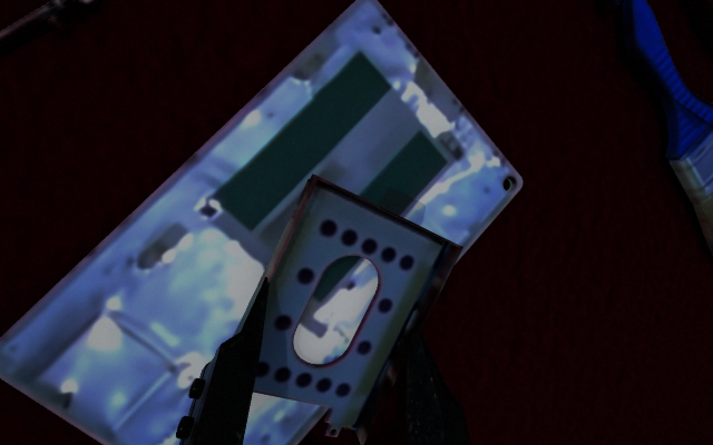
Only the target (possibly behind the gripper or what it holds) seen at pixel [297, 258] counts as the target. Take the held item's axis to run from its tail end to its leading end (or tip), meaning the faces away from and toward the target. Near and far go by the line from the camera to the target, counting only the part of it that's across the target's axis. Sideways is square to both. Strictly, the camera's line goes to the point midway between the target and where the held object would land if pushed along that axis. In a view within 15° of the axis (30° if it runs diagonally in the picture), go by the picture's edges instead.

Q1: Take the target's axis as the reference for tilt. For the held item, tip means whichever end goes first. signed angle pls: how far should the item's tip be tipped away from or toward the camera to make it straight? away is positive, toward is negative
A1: +9°
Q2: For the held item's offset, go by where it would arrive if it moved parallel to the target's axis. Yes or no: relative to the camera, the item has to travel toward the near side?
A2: Yes
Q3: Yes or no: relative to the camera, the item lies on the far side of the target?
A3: Yes
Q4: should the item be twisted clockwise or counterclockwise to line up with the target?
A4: clockwise
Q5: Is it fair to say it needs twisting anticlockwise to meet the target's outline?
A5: No
